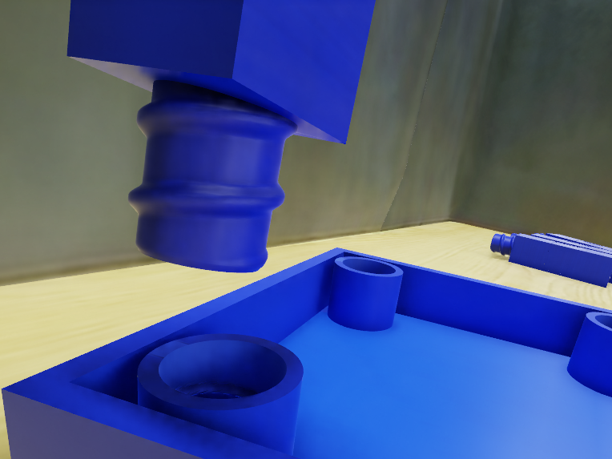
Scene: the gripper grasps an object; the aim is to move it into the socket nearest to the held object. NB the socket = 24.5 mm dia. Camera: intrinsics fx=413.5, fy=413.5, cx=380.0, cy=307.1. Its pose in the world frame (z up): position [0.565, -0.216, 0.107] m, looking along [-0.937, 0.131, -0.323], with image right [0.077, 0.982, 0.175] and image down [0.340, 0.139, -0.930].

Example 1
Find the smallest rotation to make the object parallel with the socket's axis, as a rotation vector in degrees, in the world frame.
[4, 7, 0]
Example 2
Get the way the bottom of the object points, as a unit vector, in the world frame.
[0.12, -0.07, -0.99]
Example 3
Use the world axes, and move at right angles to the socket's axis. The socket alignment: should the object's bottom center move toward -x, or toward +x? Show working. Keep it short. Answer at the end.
Move to the right ≈ 4.9 mm, along [-0.26, 0.97, 0.00]
Move away from the viewer ≈ 5.0 mm, along [-0.97, -0.26, 0.00]
x: 4.9 × -0.26 + 5.0 × -0.97 = -6.1 mm
=> -x
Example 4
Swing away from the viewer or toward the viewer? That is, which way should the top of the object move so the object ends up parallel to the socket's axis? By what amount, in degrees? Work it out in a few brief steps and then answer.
If it were straight, the object would be seen about 75° from end-on
It's seen about 80° from end-on
Its top leans 80 - 75 = 5° away from the viewer, so its bottom points toward the viewer
=> toward, 5°
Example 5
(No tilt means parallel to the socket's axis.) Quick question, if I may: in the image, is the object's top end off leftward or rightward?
It is off 6° rightward.
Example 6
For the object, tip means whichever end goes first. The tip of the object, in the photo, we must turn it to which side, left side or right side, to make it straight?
right
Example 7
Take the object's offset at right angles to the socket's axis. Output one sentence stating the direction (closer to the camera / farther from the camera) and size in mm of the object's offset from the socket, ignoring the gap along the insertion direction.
The object is 5.0 mm closer to the camera.
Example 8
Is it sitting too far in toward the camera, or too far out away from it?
Too far in toward the camera
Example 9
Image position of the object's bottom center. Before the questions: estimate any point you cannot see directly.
(203, 258)
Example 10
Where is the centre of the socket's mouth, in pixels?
(226, 365)
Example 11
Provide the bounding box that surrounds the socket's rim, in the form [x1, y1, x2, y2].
[158, 340, 286, 398]
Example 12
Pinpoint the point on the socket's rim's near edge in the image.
(226, 399)
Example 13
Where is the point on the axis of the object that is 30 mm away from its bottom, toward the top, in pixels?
(230, 72)
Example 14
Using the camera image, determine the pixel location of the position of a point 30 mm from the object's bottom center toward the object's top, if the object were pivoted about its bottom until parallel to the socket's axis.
(210, 63)
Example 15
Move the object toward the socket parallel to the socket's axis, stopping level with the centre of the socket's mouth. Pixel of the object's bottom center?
(198, 378)
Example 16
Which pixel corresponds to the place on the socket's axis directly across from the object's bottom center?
(233, 253)
